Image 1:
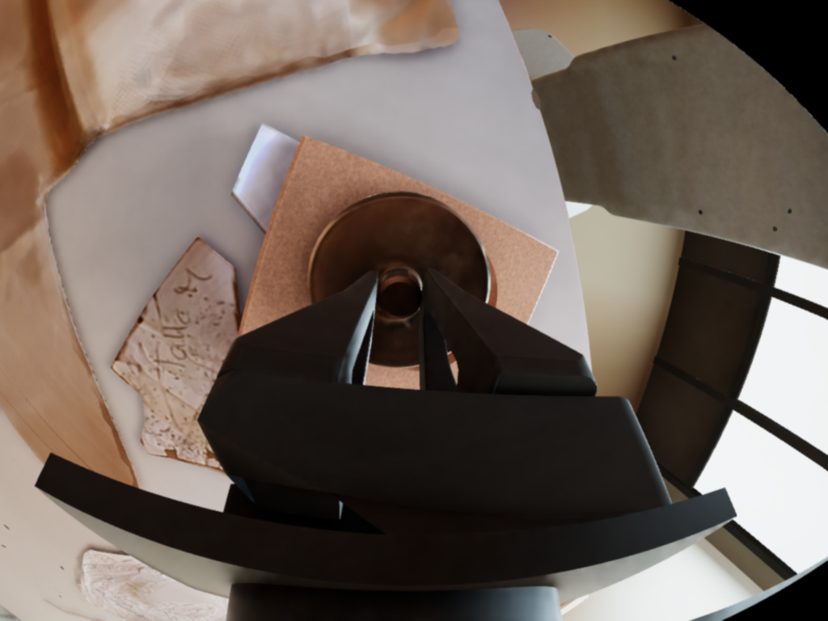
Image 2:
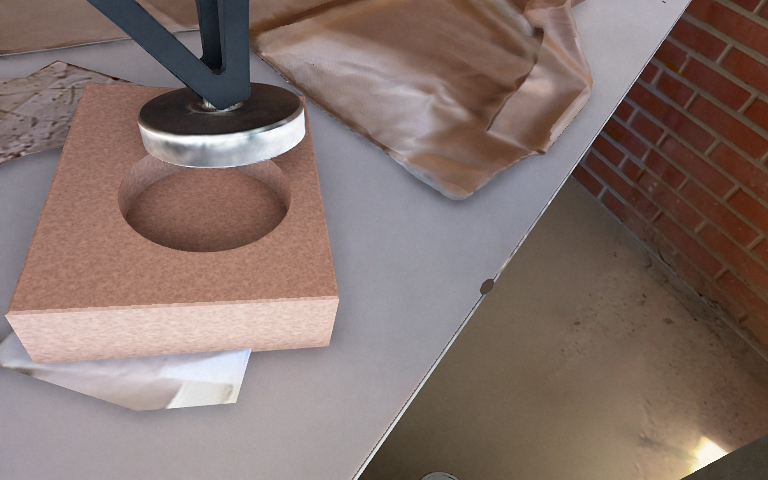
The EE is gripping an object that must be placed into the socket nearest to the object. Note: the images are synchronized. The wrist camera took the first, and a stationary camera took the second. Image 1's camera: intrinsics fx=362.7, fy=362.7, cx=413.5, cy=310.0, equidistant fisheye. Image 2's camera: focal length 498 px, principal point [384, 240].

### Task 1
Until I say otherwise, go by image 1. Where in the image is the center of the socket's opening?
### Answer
[432, 303]
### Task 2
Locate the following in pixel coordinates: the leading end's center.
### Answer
[399, 277]
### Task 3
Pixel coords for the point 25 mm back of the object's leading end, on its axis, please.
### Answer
[399, 297]
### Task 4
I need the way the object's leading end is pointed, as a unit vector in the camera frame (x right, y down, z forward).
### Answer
[-0.05, -0.35, 0.93]
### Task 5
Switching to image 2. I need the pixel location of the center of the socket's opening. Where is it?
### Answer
[208, 190]
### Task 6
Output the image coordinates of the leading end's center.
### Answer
[227, 135]
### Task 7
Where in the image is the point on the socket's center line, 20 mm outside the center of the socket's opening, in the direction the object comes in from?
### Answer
[205, 153]
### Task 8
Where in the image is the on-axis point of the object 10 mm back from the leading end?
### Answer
[224, 113]
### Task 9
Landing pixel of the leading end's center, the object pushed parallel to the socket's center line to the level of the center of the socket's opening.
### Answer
[228, 155]
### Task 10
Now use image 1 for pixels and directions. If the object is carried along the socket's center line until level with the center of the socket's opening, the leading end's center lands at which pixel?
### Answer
[391, 271]
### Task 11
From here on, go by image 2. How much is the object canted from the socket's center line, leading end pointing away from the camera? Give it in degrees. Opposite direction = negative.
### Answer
-15
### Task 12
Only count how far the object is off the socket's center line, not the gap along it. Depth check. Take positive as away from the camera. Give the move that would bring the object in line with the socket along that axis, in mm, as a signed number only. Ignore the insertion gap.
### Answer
-23.7
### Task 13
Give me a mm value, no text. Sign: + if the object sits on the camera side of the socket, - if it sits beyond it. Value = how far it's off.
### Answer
-23.7
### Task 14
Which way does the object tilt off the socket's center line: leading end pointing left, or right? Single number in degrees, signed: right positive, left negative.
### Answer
6
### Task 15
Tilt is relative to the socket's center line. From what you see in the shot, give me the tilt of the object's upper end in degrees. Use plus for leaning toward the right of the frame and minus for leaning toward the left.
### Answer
-6°
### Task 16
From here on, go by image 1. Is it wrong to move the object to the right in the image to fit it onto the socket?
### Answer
No
